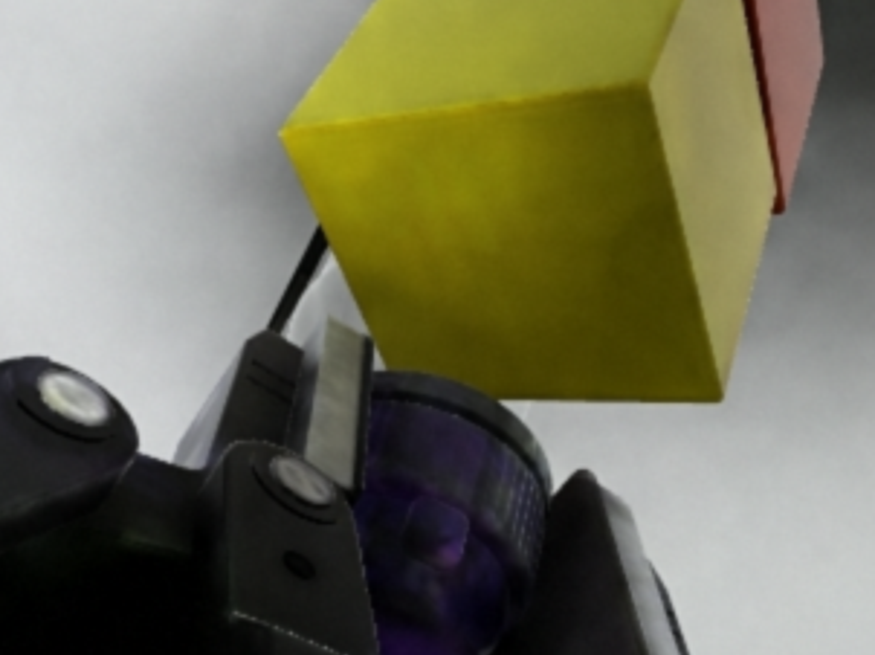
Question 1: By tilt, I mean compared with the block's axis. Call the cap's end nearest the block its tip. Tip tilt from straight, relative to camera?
7° away from the camera.
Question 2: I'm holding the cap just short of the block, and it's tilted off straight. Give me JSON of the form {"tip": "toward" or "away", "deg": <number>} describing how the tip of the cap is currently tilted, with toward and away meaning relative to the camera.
{"tip": "away", "deg": 7}
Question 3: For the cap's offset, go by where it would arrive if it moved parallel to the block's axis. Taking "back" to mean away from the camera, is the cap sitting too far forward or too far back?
too far back
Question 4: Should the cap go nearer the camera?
Yes
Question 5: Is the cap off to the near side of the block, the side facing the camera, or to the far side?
far
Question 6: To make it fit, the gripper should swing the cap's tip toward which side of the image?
Right
